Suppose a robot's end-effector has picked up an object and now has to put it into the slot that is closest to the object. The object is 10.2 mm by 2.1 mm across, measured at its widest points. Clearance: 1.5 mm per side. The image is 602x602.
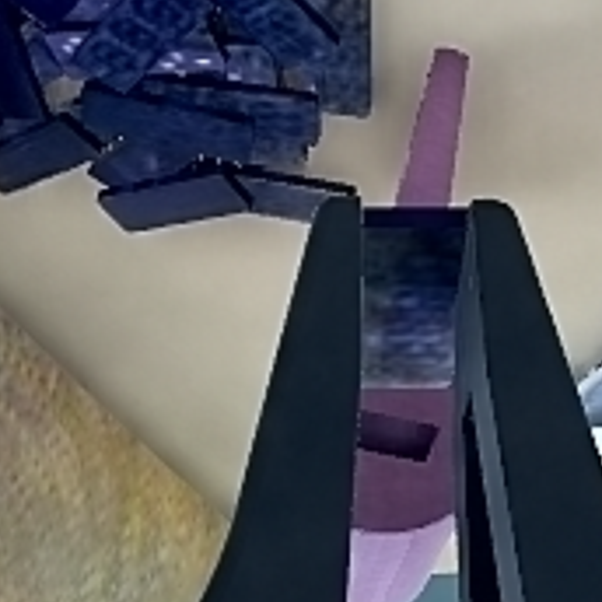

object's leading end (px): (399, 379)
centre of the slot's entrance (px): (381, 433)
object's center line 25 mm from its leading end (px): (412, 236)
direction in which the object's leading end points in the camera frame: [-0.10, 0.65, 0.75]
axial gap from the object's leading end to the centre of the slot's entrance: 22.3 mm
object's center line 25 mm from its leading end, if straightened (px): (445, 241)
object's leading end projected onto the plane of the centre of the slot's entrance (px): (369, 468)
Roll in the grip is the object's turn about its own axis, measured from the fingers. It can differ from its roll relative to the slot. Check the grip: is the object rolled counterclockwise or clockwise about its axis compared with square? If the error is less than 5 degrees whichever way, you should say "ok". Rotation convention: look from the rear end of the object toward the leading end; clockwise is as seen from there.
ok
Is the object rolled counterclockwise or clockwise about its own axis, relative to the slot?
counterclockwise
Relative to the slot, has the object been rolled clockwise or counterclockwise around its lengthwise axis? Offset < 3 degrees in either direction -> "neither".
counterclockwise
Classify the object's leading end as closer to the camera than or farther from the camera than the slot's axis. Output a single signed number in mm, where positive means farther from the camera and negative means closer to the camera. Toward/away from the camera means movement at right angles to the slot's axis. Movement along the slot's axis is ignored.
-4.7
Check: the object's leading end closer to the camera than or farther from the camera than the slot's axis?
closer
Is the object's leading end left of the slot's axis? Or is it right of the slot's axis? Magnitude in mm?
left, 0.1 mm
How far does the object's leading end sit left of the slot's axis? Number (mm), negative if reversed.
0.1
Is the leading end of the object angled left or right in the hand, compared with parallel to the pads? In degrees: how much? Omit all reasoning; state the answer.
right, 0.5 degrees
